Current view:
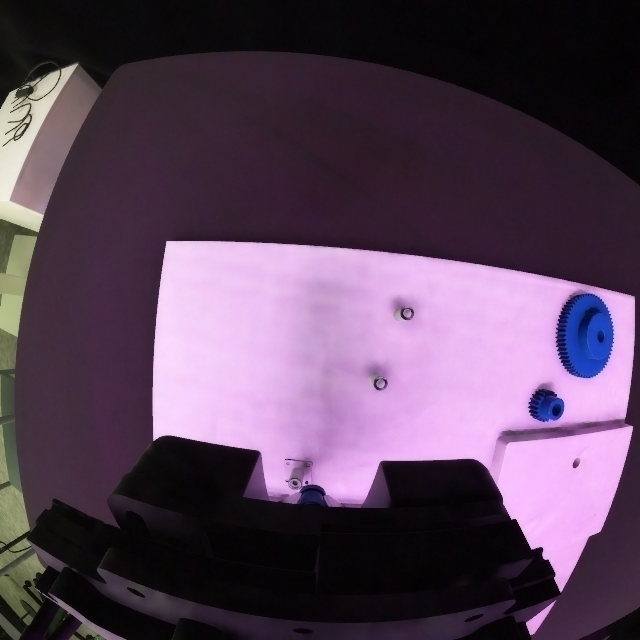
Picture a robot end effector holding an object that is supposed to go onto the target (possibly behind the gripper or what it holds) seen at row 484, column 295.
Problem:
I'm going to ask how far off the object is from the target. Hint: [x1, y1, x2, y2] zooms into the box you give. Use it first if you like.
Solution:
[270, 430, 370, 530]
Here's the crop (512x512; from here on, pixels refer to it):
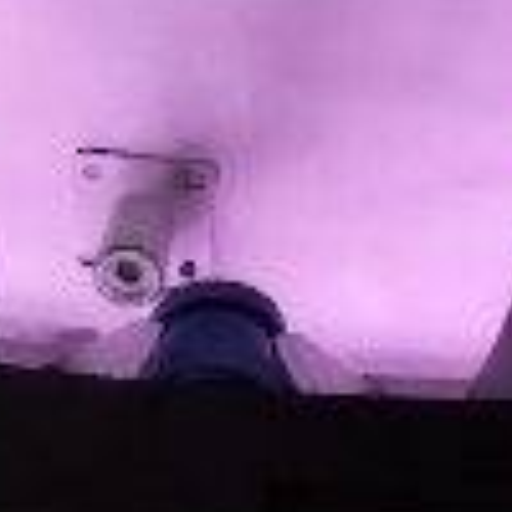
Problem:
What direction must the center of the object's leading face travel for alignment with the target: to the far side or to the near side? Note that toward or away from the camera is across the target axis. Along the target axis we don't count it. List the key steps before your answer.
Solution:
Leading end at [217, 329], target at [128, 278]
Gap along the axis ≈ 16.5 mm
Pushed straight on, it lands at [225, 259]
Its miss has a component of 34.5 px to the near side
Scale that way ≈ 7.55 px/mm
Offset = 34.5 / 7.55 = 4.6 mm
Final answer: far side
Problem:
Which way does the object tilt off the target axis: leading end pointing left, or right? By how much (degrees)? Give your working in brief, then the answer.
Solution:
Leading end at [217, 329]
10 mm back along its center line: [213, 388]
If it were straight, that would be at [212, 378]
The difference has a component of 2.7 px right
At about 10.37 px/mm, that's 2.7 / 10.37 = 0.3 mm
Its tail end leans asin(0.3 / 10) = 2° that way, so its leading end points left
Final answer: left, 2 degrees
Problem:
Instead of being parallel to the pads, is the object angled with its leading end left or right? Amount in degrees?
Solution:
0 degrees
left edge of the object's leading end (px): [148, 319]
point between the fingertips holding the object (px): [209, 358]
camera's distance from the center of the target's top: 18.8 cm
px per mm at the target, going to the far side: 7.5
